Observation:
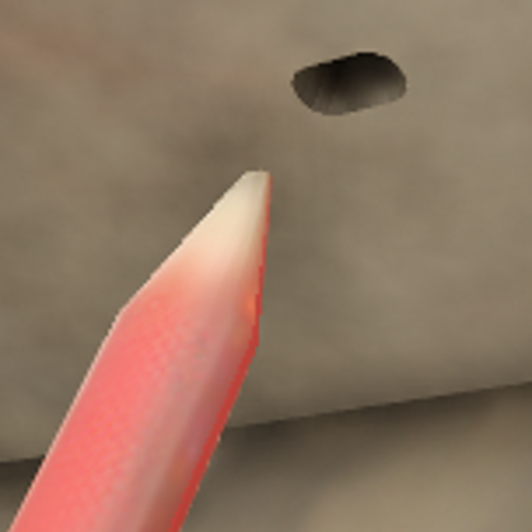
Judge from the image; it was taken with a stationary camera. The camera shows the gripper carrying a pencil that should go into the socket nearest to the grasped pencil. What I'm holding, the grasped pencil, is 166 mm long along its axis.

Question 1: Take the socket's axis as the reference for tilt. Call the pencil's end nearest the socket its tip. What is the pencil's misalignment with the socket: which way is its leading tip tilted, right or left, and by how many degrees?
Right, 3 degrees
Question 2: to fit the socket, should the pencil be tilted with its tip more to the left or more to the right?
left
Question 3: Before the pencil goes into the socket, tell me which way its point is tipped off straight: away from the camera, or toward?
Toward
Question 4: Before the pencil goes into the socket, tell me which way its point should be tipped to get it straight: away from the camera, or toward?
Away
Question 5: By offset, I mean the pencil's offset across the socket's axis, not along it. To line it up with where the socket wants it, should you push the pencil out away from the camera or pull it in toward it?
Pull in
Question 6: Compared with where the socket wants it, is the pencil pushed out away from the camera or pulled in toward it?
Pushed out
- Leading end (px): [258, 176]
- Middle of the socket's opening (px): [349, 84]
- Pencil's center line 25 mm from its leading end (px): [129, 454]
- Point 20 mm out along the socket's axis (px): [282, 271]
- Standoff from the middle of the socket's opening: 8.4 mm
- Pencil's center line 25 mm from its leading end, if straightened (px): [153, 442]
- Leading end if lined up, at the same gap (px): [323, 157]
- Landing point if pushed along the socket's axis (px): [286, 104]
